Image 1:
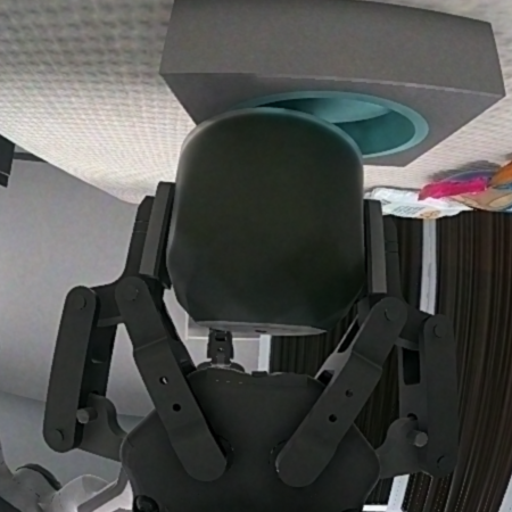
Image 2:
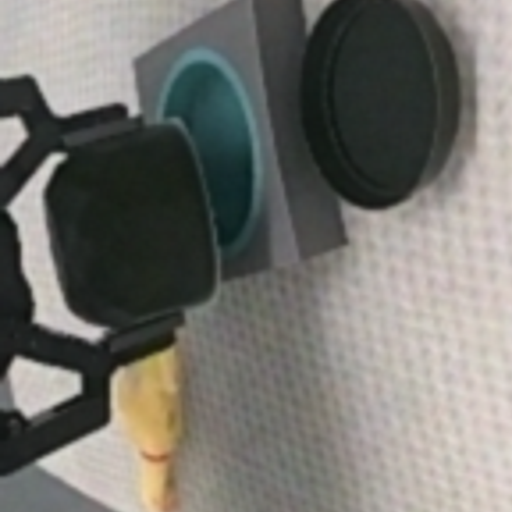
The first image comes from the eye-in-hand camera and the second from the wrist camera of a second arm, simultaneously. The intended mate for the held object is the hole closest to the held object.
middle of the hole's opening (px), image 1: (322, 134)
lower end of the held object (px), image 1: (270, 167)
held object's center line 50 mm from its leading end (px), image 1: (264, 286)
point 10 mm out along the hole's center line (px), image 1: (321, 157)
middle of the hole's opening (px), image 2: (204, 155)
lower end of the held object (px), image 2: (191, 211)
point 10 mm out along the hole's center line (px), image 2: (187, 159)
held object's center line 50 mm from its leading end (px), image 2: (88, 241)
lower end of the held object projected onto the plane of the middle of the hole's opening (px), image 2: (217, 204)
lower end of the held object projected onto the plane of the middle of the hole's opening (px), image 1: (272, 134)
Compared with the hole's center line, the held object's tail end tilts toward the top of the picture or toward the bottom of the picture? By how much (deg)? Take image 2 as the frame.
down, 0.5°
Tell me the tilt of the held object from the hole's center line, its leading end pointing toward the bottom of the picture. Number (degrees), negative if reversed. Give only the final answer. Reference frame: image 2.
-0.5
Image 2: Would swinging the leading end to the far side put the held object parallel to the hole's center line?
yes
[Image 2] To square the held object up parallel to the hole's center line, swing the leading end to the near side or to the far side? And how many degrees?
far side, 19.3°
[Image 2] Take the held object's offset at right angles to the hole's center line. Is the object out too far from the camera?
No
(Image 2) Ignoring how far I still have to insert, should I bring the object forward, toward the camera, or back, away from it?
I should bring it back.
